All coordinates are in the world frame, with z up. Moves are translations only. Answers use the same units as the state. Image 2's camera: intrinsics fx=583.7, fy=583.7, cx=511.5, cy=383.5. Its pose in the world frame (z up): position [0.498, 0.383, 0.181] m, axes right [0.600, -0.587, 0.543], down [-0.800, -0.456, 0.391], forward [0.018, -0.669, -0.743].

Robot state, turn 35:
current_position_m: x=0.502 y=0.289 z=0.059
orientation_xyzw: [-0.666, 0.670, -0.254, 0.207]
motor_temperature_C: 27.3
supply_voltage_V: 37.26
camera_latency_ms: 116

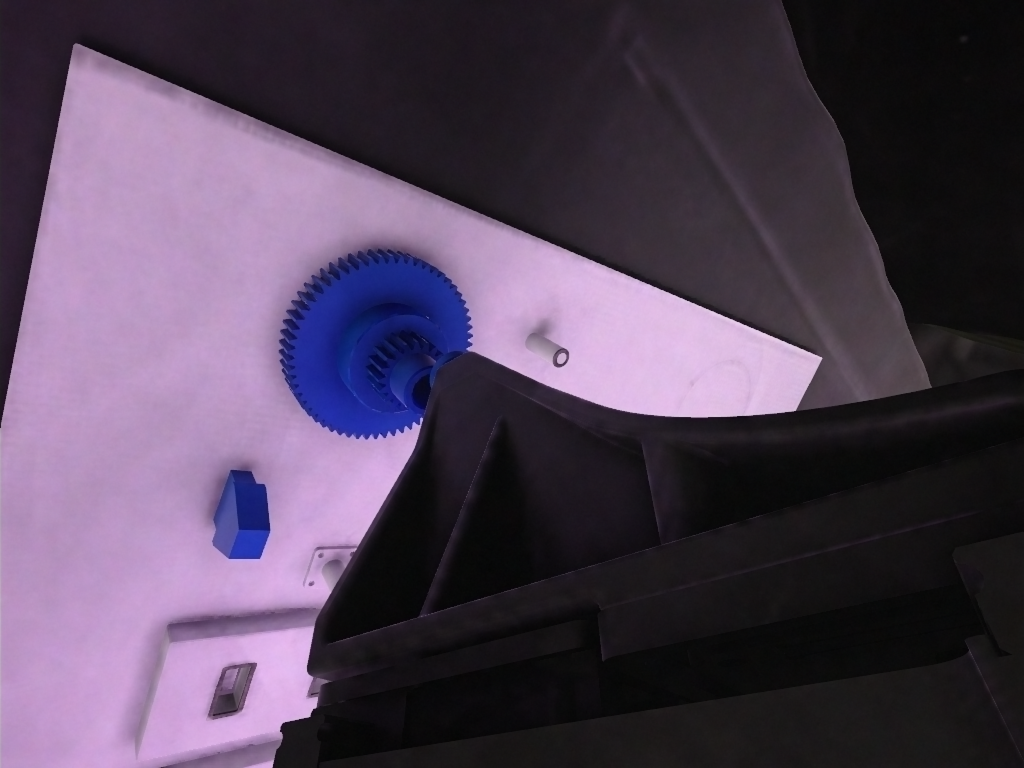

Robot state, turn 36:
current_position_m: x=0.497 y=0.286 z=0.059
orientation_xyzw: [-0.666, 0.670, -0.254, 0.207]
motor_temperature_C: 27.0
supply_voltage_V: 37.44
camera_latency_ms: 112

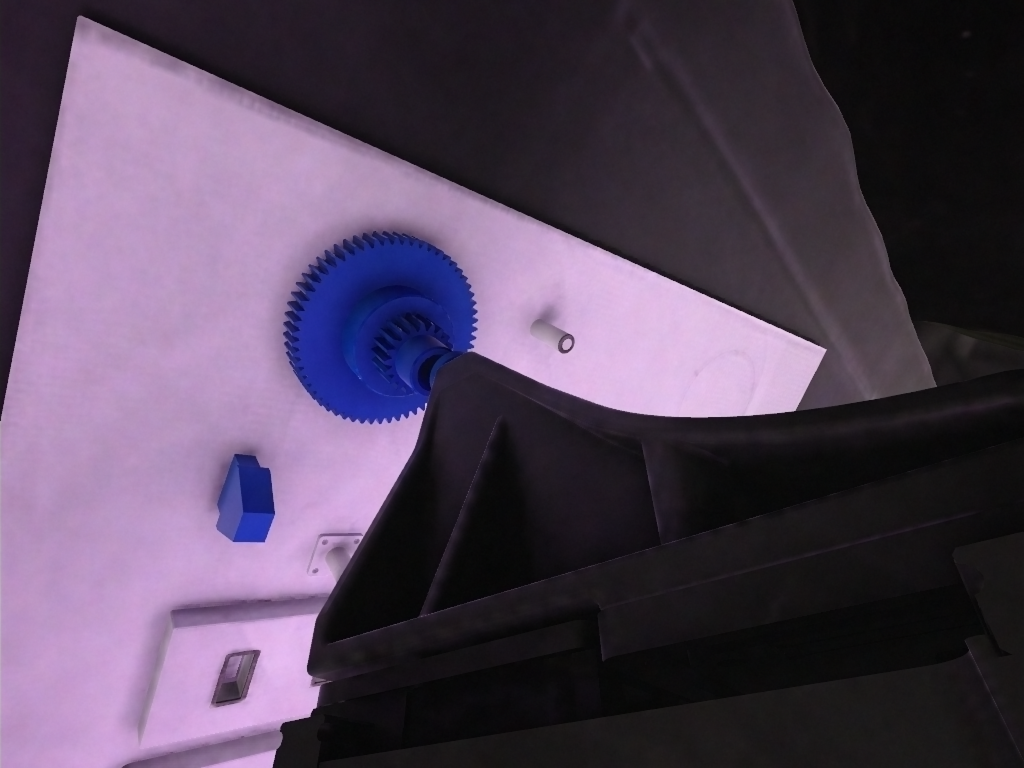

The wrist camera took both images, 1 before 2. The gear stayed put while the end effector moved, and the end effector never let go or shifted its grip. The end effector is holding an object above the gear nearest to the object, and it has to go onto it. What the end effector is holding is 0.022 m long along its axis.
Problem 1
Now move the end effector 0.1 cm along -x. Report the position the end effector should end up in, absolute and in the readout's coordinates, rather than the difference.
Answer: x=0.496 y=0.286 z=0.059
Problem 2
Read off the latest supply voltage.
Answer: 37.44 V
